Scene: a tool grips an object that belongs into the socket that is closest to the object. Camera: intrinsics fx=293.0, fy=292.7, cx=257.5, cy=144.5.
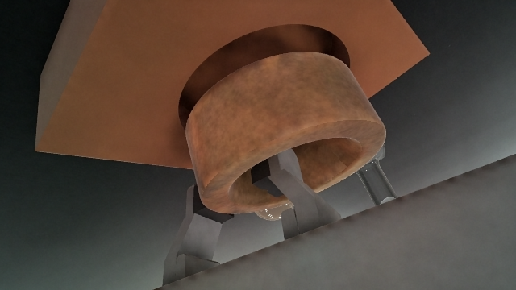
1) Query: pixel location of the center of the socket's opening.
(267,101)
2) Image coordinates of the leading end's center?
(271,116)
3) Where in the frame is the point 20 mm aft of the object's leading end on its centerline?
(286,153)
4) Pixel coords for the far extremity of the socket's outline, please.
(283,138)
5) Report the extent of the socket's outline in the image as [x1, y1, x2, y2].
[178, 24, 350, 149]
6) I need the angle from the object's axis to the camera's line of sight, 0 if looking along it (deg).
59.1°
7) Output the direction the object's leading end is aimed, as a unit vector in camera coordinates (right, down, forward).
[-0.30, -0.84, 0.45]
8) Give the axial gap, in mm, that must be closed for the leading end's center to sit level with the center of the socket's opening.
5.6 mm
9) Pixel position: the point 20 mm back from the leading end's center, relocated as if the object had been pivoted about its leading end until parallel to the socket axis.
(286,153)
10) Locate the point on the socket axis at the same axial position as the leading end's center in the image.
(271,110)
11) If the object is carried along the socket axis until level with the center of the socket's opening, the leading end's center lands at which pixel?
(267,107)
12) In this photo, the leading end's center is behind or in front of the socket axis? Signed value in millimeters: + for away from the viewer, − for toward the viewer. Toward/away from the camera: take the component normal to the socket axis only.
+4.3
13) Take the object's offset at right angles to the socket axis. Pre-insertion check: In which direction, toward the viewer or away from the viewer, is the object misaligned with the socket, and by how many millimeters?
Away from the viewer, 4.3 mm
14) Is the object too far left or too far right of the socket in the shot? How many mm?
Left, 1.2 mm
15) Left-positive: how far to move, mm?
-1.2 mm
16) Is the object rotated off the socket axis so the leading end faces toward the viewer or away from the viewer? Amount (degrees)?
toward, 2.0°
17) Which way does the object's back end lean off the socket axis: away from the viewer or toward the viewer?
away
